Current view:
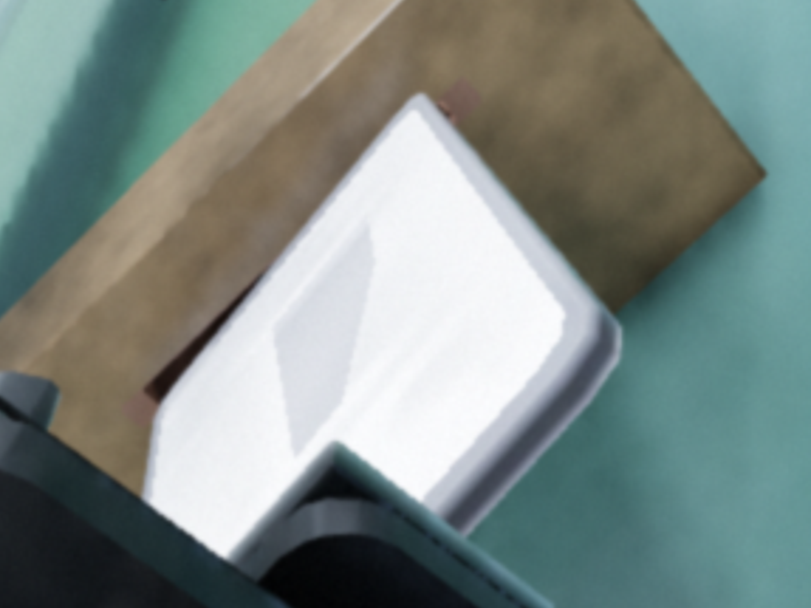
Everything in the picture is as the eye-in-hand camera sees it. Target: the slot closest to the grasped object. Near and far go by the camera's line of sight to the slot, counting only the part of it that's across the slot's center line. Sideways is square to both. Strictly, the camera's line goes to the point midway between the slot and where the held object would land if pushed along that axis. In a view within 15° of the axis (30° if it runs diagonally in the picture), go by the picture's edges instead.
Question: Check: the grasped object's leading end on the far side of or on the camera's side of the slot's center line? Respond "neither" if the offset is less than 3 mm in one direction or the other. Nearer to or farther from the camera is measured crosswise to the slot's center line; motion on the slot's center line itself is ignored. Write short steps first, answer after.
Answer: Leading end at (291, 259), slot at (297, 258)
Gap along the axis ≈ 8.6 mm
Pushed straight in, it lands at (282, 244)
Its miss has a component of 19.5 px towards the camera
Scale that way ≈ 4.42 px/mm
Offset = 19.5 / 4.42 = 4.4 mm
So: Camera's side
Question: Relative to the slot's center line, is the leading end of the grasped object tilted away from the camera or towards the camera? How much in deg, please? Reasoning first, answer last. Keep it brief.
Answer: Leading end at (291, 259)
50 mm back along its center line: (299, 325)
If it were straight, that would be at (351, 357)
The difference has a component of 51.2 px towards the camera
At about 5.08 px/mm, that's 51.2 / 5.08 = 10.1 mm
Its rear end leans asin(10.1 / 50) = 12° that way, so its leading end points away from the camera
So: 12° away
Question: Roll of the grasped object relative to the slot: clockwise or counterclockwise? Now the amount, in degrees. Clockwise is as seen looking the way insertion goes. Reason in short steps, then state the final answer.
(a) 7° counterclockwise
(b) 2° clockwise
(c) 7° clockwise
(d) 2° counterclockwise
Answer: Across its leading end, its midline runs from (176, 398) to (413, 110)
Matched to the slot, that would run from (159, 383) to (430, 127)
So it's rolled about 7° counterclockwise
So: a
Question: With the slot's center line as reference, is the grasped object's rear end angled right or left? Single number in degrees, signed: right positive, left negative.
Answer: -5
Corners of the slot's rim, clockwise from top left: (141, 390), (440, 100), (459, 121), (162, 407)
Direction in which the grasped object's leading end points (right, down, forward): [-0.03, -0.37, 0.93]
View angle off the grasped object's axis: 13°
